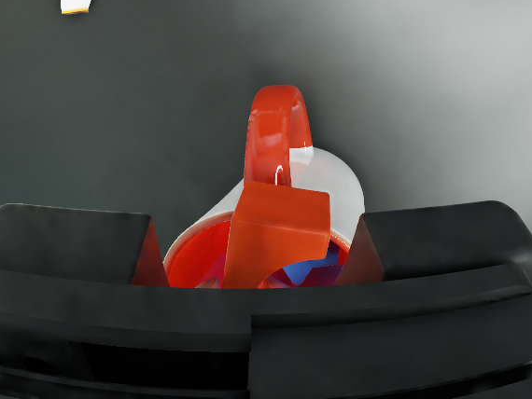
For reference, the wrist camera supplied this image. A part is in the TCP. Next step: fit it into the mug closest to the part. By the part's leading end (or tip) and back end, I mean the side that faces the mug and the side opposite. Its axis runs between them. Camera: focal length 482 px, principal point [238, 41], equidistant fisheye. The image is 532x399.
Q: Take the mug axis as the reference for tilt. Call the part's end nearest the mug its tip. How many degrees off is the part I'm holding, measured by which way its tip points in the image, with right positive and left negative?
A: -5°
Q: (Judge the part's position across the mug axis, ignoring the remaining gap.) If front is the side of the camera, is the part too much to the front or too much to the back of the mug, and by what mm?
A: Too much to the front, 27 mm.
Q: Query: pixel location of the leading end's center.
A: [275, 257]
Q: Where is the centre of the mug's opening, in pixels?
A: [265, 310]
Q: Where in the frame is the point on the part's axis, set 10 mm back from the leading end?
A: [272, 272]
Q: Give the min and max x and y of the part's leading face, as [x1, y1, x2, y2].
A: [227, 178, 330, 323]
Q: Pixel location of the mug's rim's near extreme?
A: [297, 223]
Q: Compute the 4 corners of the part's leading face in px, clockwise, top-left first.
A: [246, 178], [330, 191], [300, 323], [227, 311]
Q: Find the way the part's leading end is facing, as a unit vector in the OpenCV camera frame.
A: [0.17, -0.11, 0.98]
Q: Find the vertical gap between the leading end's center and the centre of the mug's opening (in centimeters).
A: 0.2
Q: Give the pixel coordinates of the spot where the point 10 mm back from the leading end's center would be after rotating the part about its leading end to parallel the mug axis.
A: [270, 271]
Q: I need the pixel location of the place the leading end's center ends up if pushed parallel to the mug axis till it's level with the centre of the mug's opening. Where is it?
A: [276, 255]
